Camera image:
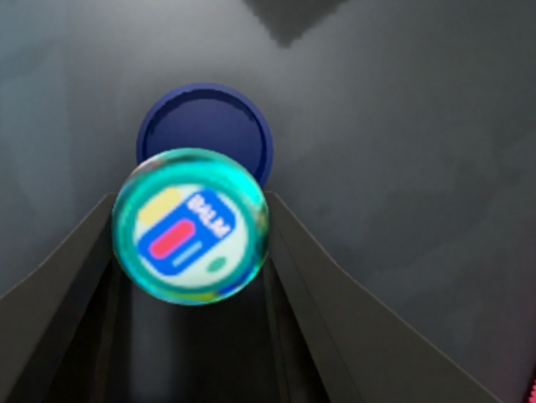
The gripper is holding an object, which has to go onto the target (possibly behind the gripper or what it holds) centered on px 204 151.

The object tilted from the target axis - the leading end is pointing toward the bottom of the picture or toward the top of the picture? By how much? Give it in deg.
10.9° up
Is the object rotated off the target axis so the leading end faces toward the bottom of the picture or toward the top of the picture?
Up
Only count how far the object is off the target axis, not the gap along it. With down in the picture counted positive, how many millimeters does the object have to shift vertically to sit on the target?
-15.1 mm
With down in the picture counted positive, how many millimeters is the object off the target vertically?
15.1 mm
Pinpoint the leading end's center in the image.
[190, 221]
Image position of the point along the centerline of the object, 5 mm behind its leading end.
[190, 233]
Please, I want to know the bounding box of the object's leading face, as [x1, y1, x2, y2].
[114, 148, 267, 289]
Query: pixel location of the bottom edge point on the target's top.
[204, 220]
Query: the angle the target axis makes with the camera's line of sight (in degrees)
11.0
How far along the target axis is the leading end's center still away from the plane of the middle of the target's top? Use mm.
Can't tell exactly from nearly end-on: roughly 0 to 10 mm. A look from the side would settle it.
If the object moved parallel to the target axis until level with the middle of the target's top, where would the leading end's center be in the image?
[191, 211]
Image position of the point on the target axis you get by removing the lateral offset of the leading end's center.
[205, 157]
